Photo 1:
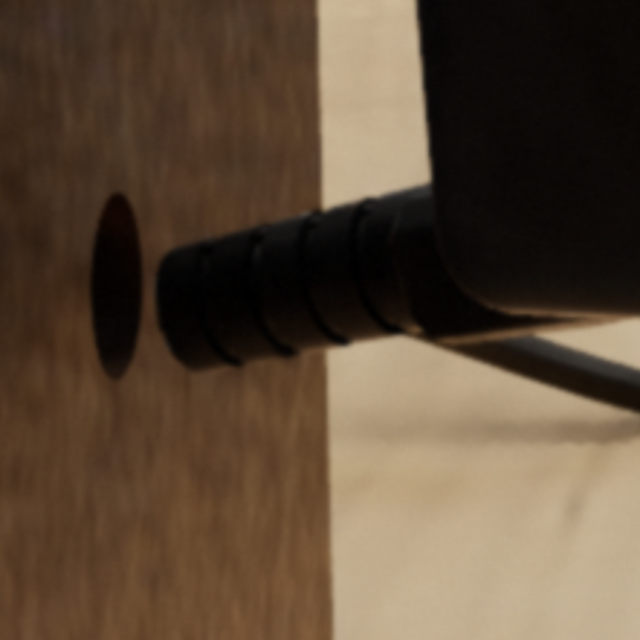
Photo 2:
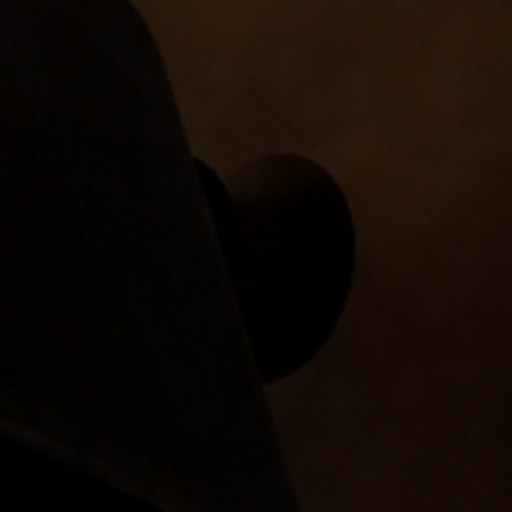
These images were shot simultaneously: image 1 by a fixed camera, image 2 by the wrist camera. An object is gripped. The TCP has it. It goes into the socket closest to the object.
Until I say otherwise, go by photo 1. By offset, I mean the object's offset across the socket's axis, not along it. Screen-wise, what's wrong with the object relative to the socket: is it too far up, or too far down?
It's too far down on the screen.

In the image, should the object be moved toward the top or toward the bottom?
Top

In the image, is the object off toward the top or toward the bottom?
Bottom

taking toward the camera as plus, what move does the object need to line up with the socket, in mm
+2.3 mm

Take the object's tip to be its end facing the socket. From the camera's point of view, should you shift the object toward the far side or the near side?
The near side

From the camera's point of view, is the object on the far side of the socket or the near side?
The far side

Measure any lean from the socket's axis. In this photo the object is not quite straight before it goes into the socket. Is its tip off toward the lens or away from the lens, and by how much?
Away from the lens, 14.3°

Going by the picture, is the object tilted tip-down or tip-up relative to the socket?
tip-down

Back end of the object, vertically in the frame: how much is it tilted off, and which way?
12.0°, up
